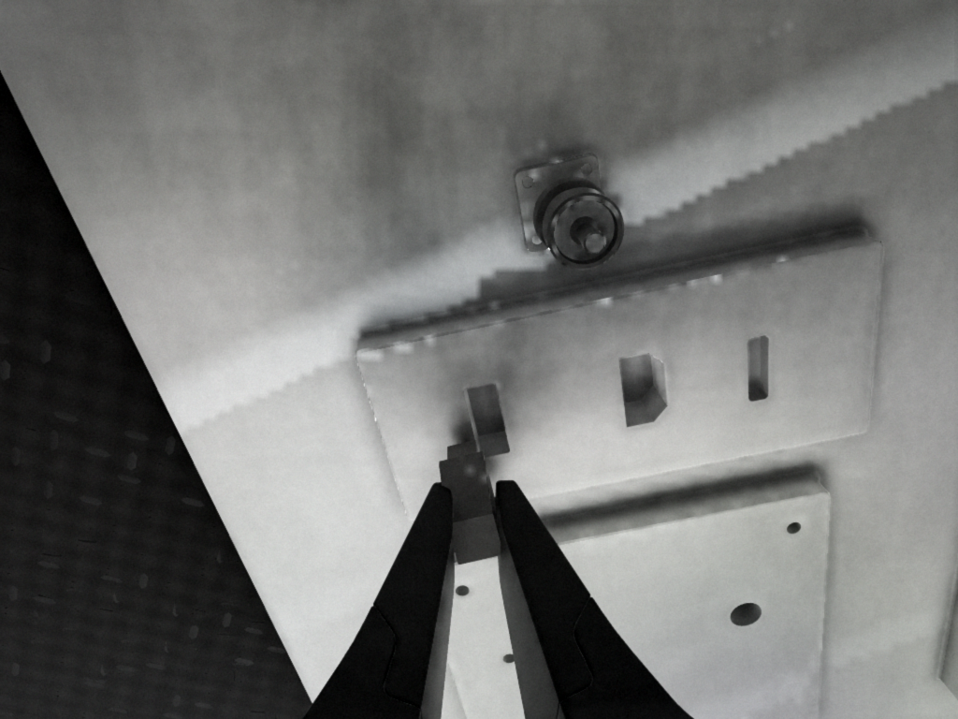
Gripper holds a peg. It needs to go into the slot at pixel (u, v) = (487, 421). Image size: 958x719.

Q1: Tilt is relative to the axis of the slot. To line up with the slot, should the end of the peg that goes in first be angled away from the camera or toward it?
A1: toward
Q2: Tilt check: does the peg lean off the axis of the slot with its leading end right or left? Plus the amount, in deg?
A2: 1 degree left
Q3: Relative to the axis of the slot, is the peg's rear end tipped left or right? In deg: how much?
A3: 1 degree right
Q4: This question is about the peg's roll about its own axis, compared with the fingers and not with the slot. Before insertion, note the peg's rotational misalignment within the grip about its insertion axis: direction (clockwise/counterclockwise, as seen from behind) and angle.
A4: Counterclockwise, 13°
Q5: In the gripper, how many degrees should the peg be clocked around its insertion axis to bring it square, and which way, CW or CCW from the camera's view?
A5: 13° CW
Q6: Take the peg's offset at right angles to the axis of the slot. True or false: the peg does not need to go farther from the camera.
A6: True
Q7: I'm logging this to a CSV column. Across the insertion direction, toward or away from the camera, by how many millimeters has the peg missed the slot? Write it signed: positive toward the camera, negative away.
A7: -12
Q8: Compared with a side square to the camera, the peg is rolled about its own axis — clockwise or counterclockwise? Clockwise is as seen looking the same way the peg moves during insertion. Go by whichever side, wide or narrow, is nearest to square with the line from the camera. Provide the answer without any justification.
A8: Counterclockwise
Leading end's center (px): x=470, y=477
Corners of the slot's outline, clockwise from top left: x=462, y=388, x=495, y=382, x=510, y=452, x=479, y=458
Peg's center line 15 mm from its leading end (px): x=473, y=510
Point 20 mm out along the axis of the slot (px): x=492, y=471
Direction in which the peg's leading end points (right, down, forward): [-0.05, -0.30, 0.95]
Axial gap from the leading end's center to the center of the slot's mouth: 4 mm
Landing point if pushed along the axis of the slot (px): x=469, y=467
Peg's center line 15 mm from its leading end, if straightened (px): x=472, y=518
